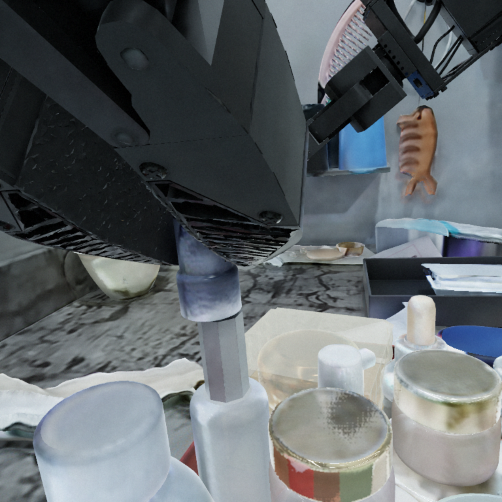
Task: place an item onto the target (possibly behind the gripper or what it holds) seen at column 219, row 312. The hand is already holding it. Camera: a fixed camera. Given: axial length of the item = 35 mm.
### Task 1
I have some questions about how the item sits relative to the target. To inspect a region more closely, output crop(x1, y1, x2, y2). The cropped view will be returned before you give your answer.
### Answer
crop(130, 220, 280, 370)
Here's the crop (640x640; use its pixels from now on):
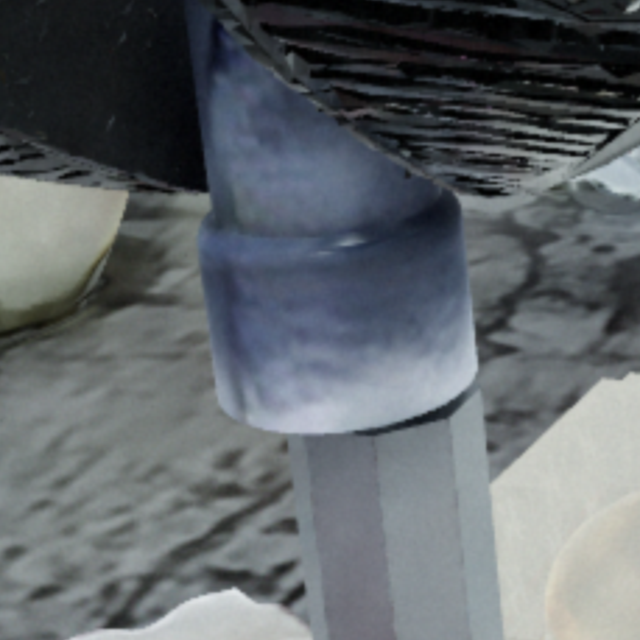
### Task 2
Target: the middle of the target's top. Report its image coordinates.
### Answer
(381, 394)
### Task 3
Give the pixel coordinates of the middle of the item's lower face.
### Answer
(348, 377)
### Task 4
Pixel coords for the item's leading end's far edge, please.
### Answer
(344, 331)
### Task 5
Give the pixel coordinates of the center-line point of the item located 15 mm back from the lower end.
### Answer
(327, 200)
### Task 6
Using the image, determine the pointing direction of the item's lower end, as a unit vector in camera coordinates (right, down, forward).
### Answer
[0.08, 0.96, 0.26]
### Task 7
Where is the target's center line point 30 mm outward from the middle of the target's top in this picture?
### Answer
(342, 38)
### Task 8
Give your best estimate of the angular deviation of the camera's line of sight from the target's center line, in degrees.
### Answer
67.5
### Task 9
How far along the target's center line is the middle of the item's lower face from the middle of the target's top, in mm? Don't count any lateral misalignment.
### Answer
3 mm
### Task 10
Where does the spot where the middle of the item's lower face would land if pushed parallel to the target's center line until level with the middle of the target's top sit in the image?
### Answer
(351, 407)
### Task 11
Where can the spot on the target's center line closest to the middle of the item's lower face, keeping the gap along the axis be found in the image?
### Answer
(378, 364)
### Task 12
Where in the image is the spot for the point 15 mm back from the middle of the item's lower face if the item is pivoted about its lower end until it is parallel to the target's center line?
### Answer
(328, 200)
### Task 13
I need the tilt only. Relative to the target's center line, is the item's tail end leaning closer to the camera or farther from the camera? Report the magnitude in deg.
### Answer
0.6 deg closer
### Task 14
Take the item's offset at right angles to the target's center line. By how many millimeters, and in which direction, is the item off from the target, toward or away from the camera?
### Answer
2 mm toward the camera
